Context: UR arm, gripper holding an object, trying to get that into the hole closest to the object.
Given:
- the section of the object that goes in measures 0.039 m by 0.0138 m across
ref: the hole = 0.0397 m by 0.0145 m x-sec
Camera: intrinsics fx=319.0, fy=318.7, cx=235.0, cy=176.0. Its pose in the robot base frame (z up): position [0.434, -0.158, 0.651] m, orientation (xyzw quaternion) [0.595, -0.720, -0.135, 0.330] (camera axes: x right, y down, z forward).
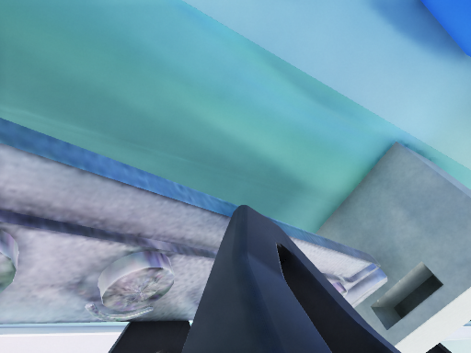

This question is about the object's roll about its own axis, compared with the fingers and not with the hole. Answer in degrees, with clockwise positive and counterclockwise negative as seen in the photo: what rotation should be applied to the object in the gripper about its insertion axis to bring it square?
+3°
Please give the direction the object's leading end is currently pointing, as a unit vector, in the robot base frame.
[-0.72, -0.68, -0.14]
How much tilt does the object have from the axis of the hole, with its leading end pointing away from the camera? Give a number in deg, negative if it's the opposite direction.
14
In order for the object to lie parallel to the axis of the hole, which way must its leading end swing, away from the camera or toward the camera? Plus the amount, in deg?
14° toward
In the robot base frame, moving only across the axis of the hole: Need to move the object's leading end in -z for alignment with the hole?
No
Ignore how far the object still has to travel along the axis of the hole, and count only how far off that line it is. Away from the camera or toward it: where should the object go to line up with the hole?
Toward it
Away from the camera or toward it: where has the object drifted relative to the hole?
Away from it
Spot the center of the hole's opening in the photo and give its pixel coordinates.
(404, 296)
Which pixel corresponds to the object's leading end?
(352, 290)
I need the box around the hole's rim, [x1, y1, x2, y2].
[370, 261, 443, 330]
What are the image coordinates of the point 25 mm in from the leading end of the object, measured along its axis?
(330, 287)
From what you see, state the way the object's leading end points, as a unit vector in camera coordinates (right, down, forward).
[0.65, 0.30, 0.70]
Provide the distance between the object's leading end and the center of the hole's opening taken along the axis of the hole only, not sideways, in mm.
29.8
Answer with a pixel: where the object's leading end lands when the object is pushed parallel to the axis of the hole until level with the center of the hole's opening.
(384, 293)
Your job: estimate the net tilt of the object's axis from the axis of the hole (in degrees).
14
